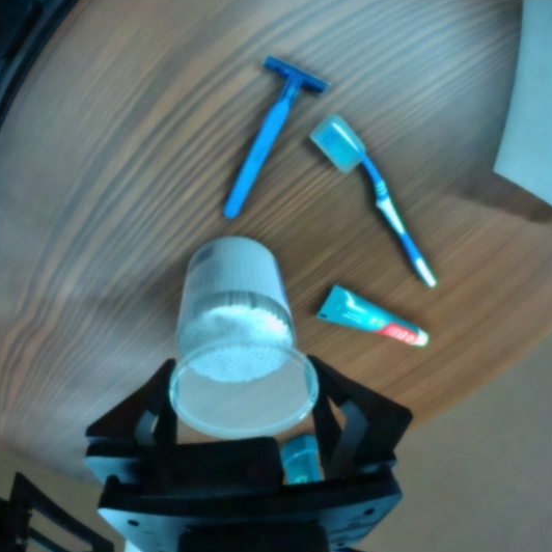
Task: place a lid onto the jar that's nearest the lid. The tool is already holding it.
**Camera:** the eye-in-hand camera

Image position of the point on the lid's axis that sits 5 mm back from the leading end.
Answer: [244, 400]

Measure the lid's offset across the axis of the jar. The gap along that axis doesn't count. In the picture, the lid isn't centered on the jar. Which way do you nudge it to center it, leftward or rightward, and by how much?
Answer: Leftward, 2.9 mm

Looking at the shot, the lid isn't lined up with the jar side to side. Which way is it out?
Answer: Right

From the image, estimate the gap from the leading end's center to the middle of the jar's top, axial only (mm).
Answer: 32.1

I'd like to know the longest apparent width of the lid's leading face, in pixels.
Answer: 147

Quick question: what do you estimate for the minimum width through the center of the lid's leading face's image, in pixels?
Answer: 95

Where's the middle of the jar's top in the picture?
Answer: [236, 349]

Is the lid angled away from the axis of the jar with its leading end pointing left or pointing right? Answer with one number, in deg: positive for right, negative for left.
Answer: 0.7

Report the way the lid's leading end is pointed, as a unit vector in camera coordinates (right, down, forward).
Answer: [-0.07, -0.54, 0.84]

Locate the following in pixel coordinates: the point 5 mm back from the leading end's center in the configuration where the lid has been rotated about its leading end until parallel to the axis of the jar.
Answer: [244, 400]

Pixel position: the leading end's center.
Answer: [244, 392]

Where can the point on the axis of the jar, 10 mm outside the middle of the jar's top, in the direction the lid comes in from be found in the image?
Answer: [236, 362]

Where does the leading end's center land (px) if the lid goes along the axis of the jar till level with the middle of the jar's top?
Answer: [241, 349]

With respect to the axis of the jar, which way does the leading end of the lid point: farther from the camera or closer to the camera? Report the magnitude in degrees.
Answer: 5.9° farther

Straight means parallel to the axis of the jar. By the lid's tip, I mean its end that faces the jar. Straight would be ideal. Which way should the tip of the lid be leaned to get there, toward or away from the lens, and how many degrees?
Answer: Toward the lens, 5.9°

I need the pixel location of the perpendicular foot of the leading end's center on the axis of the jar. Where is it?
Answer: [238, 393]
